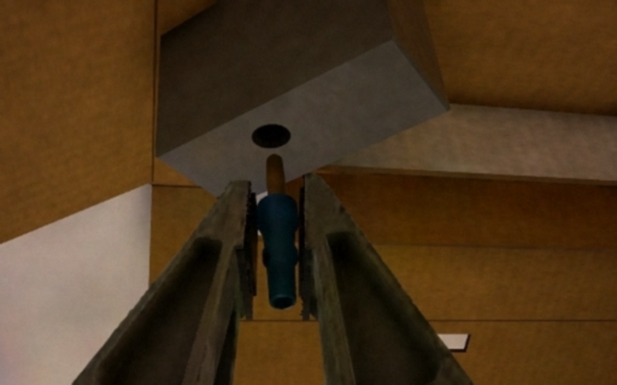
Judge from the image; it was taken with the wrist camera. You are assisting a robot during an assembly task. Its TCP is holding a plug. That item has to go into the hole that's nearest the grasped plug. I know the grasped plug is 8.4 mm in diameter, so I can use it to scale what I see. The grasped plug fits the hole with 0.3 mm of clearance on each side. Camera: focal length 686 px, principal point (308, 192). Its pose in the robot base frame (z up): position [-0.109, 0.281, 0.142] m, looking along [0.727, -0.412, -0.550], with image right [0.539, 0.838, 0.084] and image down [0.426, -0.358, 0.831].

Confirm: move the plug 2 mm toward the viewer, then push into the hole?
Not yet. That move goes the wrong way. Swing the plug's back end 10° away from the viewer, pivoting on its leading end. Move the plug 2 mm away from the viewer. Then push it straight in.
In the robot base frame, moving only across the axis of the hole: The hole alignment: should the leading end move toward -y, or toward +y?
-y
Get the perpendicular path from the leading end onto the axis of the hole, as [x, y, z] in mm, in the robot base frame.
[1.3, -1.3, 0.0]
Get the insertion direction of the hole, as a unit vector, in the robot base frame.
[0.00, 0.00, -1.00]
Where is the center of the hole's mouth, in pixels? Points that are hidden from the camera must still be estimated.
(271, 136)
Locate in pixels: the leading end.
(274, 156)
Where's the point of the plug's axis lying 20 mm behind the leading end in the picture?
(278, 224)
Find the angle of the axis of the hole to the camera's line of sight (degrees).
52
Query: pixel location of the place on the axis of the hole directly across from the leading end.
(273, 161)
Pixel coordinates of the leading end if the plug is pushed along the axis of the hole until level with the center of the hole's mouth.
(272, 131)
